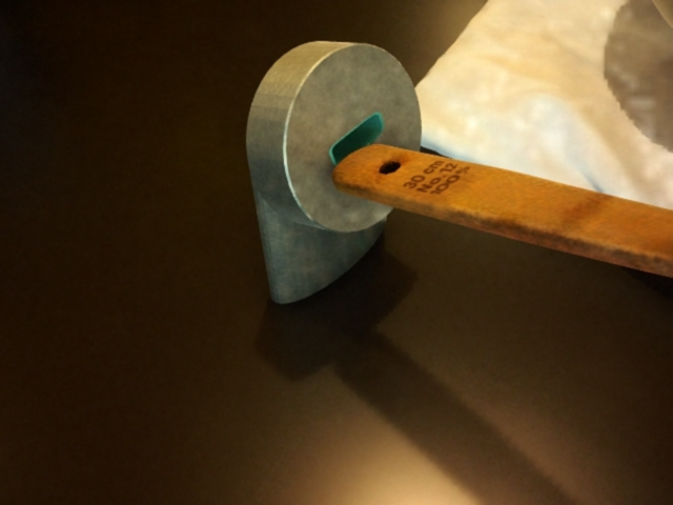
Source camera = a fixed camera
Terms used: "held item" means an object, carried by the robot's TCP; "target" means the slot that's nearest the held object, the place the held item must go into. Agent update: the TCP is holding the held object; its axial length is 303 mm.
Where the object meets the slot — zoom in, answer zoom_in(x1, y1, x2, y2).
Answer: zoom_in(210, 0, 540, 330)
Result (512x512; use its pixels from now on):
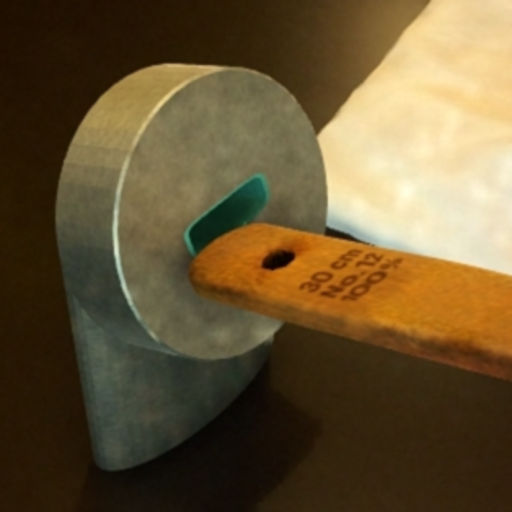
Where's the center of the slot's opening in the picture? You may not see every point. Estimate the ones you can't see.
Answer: [229, 217]
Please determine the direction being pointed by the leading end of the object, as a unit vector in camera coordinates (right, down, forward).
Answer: [-0.66, -0.21, 0.72]
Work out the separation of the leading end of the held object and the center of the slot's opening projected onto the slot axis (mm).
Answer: 2.1 mm
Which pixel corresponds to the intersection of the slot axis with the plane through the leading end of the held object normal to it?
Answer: [235, 218]
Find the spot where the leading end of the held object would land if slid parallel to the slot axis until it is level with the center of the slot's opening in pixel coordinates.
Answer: [207, 255]
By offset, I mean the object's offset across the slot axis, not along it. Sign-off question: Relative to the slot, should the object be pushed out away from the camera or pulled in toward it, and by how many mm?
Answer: Out away from the camera, 4.3 mm
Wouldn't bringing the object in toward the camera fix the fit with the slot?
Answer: No
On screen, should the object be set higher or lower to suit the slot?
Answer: higher
